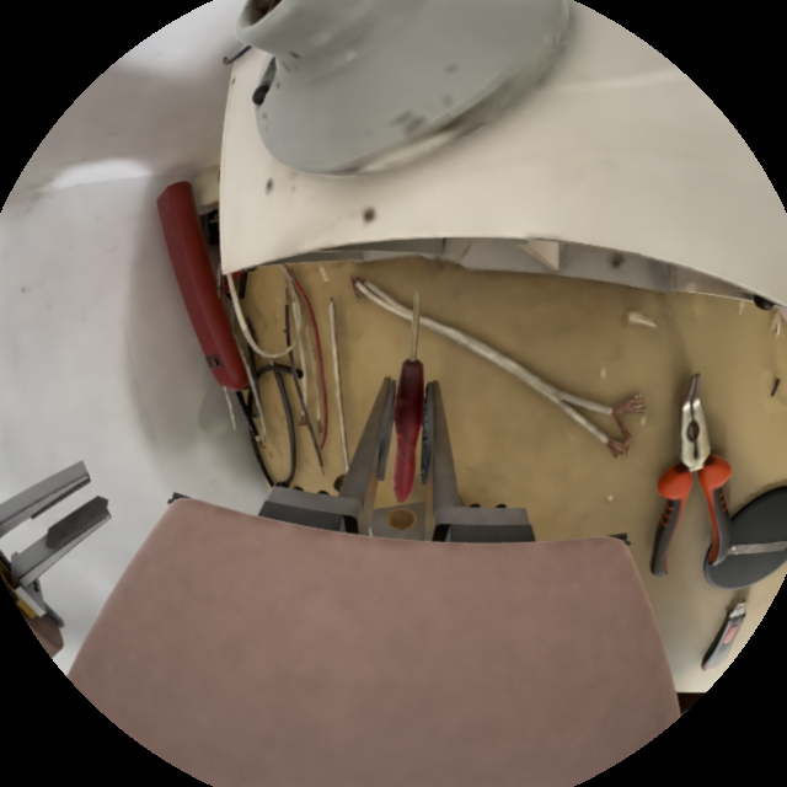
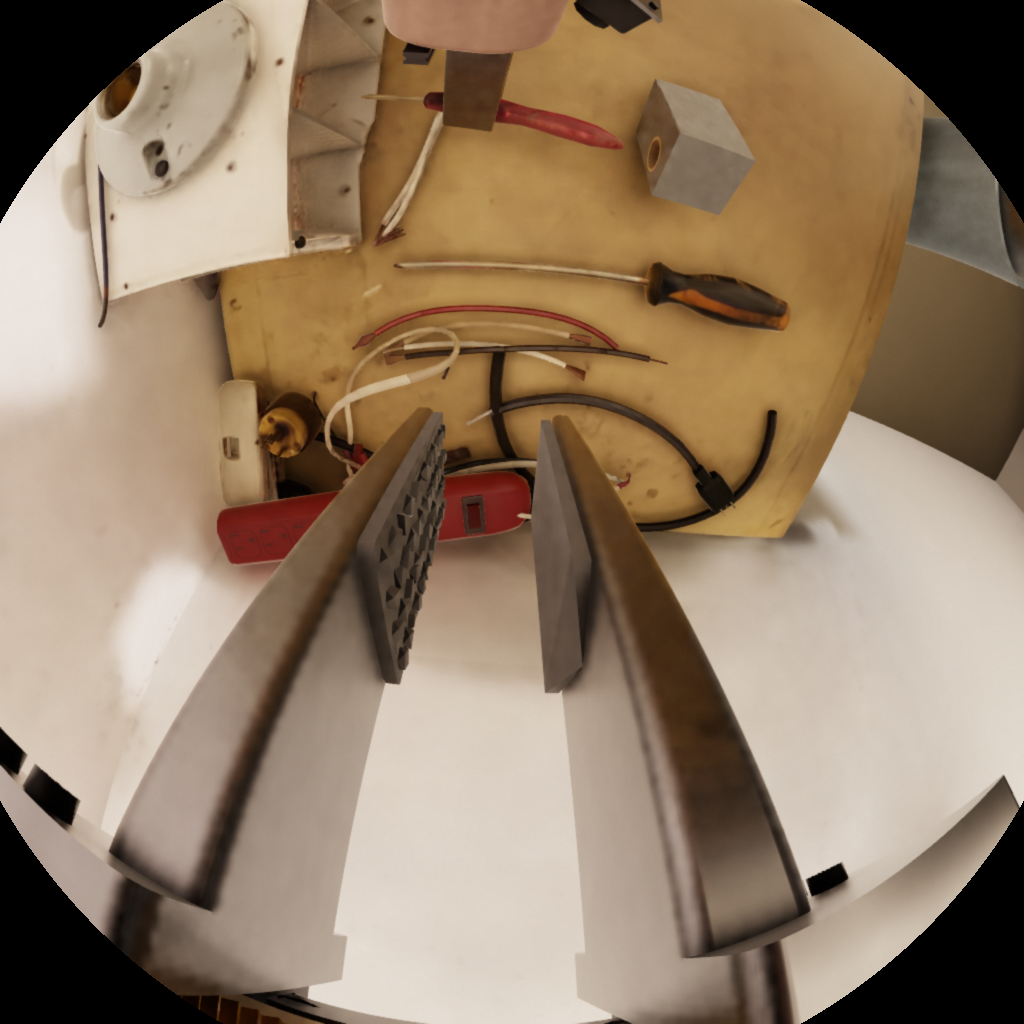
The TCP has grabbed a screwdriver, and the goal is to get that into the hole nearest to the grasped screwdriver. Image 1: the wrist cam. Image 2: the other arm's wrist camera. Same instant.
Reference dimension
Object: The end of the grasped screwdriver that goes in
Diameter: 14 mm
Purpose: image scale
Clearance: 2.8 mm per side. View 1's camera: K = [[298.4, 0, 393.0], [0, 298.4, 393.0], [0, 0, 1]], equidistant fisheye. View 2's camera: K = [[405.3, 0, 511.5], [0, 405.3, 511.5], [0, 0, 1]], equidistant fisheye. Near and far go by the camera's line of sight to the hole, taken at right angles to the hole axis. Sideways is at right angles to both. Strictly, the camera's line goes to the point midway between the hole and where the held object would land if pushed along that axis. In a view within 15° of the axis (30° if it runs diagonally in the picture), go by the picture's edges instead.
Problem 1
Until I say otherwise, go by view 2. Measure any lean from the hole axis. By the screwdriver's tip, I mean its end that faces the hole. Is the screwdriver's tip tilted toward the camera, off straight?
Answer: No.
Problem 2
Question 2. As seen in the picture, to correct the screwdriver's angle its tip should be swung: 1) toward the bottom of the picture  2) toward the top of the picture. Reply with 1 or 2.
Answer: 2
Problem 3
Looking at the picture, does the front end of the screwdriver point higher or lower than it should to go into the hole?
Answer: lower
